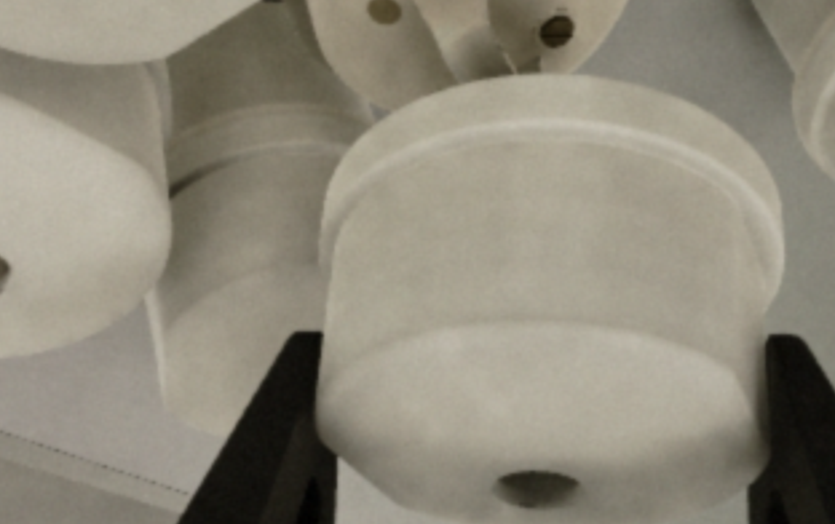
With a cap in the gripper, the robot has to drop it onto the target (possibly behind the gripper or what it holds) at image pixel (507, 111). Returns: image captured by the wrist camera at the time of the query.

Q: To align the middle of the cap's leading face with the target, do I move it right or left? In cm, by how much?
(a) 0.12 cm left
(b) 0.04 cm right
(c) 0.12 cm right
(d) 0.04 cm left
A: c
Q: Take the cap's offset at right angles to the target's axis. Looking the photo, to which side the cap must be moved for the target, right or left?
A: Right
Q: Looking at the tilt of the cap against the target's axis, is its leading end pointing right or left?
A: right
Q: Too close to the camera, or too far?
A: Too far.
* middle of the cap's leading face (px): x=547, y=237
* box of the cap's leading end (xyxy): [325, 71, 781, 352]
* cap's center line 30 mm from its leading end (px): x=538, y=479
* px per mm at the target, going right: 8.6
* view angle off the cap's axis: 52°
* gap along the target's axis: 1.64 cm
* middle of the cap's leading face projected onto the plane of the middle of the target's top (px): x=506, y=136
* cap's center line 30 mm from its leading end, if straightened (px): x=637, y=466
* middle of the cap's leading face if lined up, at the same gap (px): x=548, y=213
